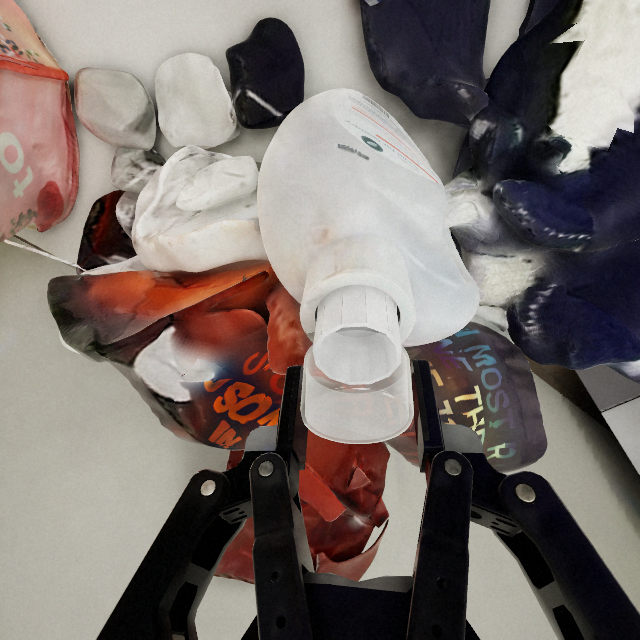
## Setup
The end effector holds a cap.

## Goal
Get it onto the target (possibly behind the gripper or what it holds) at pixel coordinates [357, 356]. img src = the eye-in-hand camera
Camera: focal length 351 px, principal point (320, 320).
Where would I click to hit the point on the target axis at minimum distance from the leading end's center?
(357, 364)
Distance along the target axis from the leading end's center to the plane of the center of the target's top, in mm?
5.2 mm
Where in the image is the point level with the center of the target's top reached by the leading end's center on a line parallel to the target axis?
(356, 356)
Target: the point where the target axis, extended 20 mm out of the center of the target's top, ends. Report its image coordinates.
(357, 392)
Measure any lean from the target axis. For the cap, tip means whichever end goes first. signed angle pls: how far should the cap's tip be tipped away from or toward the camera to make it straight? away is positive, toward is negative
+6°
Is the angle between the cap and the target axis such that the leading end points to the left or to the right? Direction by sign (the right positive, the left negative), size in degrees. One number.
-1
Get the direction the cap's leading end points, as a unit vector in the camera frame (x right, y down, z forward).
[0.06, -0.72, 0.69]
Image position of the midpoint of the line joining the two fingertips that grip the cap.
(356, 369)
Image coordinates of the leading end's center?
(356, 365)
